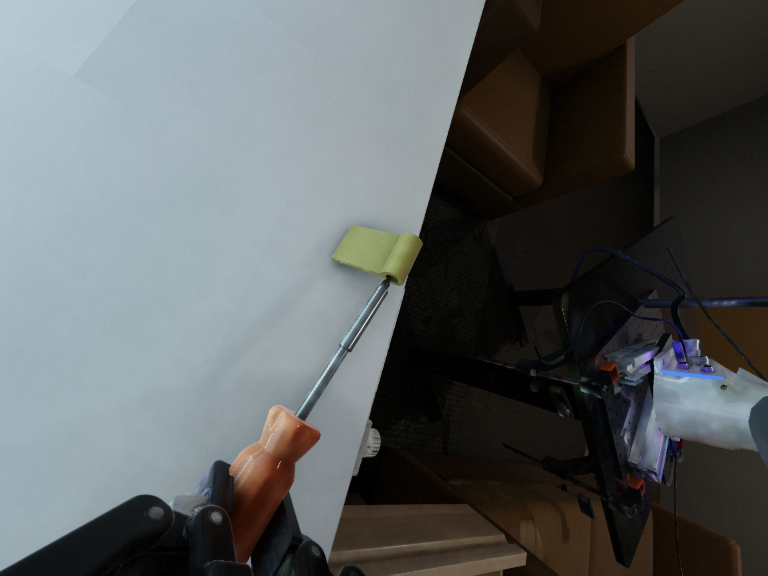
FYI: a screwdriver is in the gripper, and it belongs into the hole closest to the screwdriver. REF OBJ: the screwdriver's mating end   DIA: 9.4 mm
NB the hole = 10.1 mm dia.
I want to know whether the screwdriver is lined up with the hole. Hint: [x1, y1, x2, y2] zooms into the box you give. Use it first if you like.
[350, 240, 450, 340]
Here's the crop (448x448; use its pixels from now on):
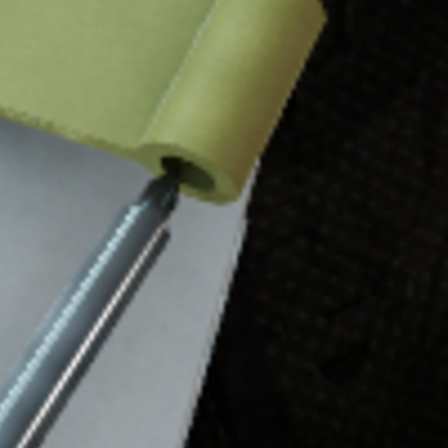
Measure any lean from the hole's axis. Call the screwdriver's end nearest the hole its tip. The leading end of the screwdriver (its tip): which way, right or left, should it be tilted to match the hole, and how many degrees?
Left, 5°
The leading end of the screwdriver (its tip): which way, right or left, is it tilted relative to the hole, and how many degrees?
Right, 5°
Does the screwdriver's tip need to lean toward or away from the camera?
It needs to lean toward the camera.
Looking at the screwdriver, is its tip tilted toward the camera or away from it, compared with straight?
away
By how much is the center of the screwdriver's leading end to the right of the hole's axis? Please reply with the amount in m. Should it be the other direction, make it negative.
-0.0016
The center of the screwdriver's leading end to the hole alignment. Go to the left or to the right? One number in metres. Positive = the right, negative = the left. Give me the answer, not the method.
0.0016
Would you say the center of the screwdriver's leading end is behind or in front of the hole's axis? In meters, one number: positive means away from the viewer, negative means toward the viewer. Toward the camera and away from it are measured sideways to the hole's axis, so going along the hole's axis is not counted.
-0.0003
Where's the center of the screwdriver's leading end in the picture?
[178, 169]
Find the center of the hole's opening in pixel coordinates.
[188, 173]
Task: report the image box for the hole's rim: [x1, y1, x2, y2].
[159, 155, 216, 191]
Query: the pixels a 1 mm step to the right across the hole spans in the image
6.2
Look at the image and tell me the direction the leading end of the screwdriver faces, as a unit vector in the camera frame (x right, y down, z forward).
[0.48, -0.75, 0.45]
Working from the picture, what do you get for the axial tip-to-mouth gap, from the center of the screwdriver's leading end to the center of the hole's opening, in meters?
0.0002
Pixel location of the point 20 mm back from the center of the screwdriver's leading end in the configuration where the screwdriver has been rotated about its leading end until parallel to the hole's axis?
[123, 276]
